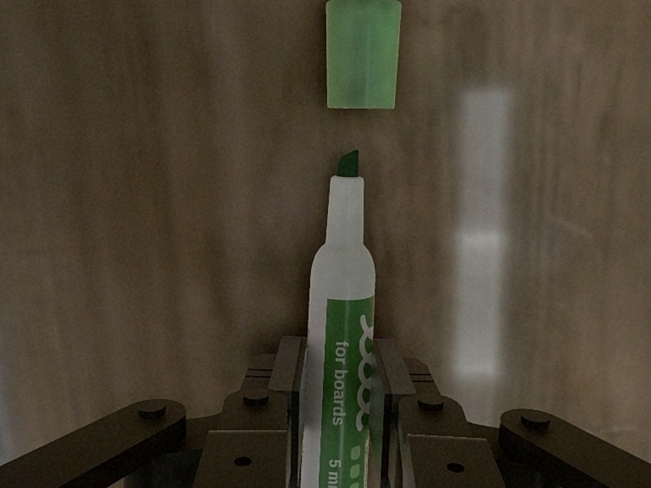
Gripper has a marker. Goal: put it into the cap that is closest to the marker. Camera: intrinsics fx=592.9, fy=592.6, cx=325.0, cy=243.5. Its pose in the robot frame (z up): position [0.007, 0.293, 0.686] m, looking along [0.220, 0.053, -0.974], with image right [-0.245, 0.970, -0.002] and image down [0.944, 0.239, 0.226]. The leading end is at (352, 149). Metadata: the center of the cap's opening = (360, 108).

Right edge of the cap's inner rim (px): (381, 108)
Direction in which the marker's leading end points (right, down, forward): [0.04, -0.98, -0.18]
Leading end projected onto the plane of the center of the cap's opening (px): (353, 108)
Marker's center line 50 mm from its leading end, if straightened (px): (346, 345)
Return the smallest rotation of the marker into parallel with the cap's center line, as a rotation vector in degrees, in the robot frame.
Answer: [-1, 2, 1]
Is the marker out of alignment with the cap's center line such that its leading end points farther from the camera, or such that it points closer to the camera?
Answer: Farther
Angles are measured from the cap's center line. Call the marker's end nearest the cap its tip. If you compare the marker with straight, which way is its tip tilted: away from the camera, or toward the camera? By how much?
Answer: Away from the camera, 2.5 degrees
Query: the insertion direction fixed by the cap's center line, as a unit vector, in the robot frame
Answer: [-0.97, -0.23, -0.01]
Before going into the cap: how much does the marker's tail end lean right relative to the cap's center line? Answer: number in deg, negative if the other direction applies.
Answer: -1.1
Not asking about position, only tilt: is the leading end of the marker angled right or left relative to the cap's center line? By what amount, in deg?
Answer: Right, 1.1°
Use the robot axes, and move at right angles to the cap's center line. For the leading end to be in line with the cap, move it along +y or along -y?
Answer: +y
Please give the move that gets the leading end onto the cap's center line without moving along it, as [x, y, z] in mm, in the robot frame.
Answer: [-0.4, 1.7, 0.4]
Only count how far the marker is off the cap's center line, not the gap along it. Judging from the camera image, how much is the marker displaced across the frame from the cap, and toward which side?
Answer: 2 mm toward the left
